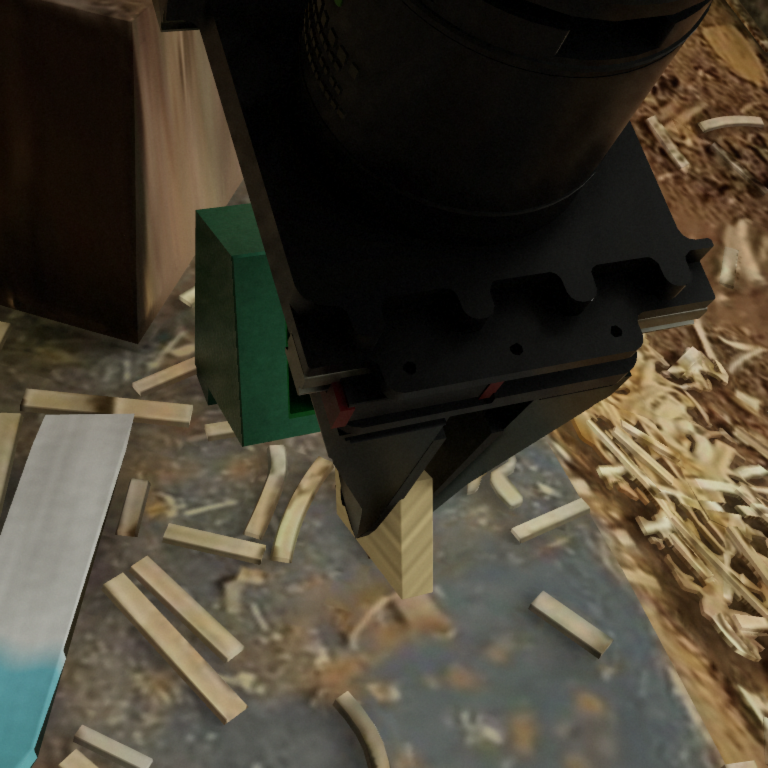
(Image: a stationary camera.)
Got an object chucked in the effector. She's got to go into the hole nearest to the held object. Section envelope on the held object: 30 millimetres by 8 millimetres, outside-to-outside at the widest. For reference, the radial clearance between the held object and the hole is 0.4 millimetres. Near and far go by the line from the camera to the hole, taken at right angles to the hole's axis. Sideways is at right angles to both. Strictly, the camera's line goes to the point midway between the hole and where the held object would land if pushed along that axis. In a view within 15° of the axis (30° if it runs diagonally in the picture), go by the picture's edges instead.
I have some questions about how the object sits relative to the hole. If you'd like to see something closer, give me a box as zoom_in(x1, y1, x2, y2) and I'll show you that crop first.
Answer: zoom_in(140, 190, 560, 610)
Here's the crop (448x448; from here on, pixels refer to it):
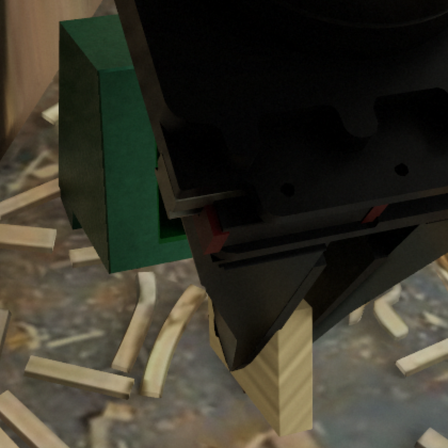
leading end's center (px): (222,288)
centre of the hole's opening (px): (174,182)
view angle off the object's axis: 33°
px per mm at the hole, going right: 4.0
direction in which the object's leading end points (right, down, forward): [-0.38, -0.36, 0.86]
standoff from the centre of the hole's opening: 22.9 mm
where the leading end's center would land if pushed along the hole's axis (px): (191,244)
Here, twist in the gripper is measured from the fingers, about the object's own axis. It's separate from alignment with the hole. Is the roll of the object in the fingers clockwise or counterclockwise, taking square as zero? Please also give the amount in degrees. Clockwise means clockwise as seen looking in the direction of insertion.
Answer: 0°
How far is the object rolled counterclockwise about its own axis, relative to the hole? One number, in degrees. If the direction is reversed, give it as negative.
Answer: 0
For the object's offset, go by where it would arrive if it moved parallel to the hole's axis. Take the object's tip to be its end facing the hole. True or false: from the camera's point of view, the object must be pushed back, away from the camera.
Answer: False
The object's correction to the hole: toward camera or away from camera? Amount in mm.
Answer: Toward camera, 18.2 mm.
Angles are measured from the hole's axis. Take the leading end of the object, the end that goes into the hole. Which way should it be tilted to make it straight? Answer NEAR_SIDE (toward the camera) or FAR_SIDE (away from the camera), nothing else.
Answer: NEAR_SIDE
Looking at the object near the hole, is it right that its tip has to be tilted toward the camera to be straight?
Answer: Yes
